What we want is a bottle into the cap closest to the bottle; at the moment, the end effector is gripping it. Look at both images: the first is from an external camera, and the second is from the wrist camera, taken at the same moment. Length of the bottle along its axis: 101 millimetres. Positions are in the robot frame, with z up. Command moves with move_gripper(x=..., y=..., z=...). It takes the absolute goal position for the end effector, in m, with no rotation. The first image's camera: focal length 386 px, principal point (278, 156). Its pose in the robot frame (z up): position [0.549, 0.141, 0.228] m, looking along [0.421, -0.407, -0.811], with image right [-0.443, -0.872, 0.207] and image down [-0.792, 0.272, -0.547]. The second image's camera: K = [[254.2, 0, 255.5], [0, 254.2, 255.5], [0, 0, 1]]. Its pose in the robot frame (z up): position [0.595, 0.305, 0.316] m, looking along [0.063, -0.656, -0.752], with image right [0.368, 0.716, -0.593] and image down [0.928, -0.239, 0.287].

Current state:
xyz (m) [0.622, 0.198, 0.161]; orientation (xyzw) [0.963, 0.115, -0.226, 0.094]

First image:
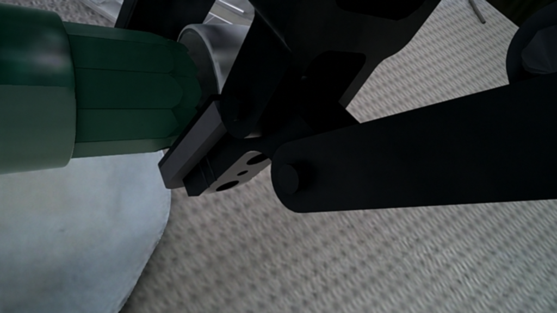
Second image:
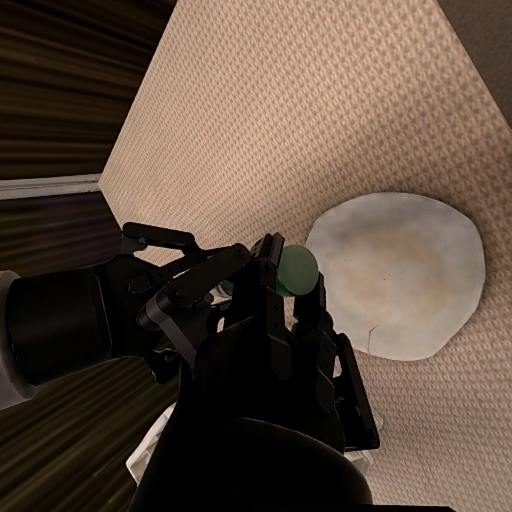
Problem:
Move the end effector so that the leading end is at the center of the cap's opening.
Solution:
move_gripper(x=0.622, y=0.192, z=0.161)
